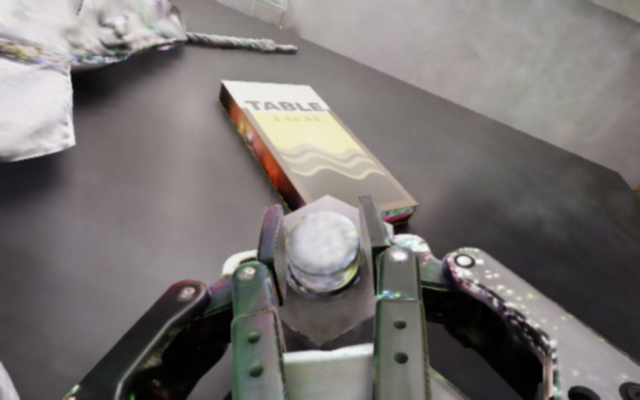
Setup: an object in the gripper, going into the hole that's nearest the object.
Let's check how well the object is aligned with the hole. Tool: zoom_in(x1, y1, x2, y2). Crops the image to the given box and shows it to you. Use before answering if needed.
zoom_in(270, 190, 420, 340)
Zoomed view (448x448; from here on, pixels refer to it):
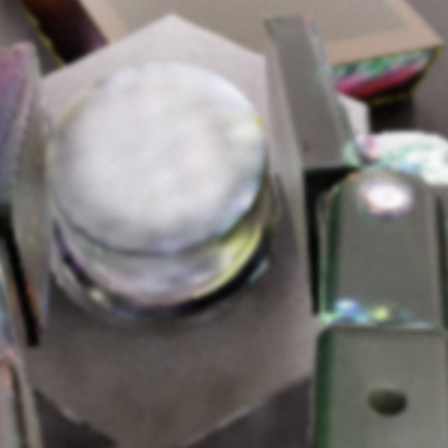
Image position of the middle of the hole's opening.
(159, 213)
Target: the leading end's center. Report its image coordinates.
(165, 216)
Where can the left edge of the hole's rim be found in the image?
(43, 246)
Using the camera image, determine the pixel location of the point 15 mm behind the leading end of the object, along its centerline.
(155, 163)
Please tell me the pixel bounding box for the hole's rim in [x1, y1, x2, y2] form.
[42, 108, 280, 331]
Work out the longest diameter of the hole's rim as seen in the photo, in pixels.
240 px
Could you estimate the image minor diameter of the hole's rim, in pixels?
219 px
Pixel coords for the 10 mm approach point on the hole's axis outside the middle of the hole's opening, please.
(151, 183)
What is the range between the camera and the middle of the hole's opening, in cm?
16.9 cm
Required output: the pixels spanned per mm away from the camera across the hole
6.3
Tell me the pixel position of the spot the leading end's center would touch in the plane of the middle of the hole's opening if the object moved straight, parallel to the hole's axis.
(167, 225)
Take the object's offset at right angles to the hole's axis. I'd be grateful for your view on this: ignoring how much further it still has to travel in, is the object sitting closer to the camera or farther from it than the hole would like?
closer
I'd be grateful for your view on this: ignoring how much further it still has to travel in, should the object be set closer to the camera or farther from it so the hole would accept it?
farther
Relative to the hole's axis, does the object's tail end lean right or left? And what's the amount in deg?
Right, 2°
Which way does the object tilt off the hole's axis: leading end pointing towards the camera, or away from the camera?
Towards
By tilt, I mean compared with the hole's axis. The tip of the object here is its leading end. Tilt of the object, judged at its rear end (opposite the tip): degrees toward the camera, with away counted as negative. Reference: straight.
-3°
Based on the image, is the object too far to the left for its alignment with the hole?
No
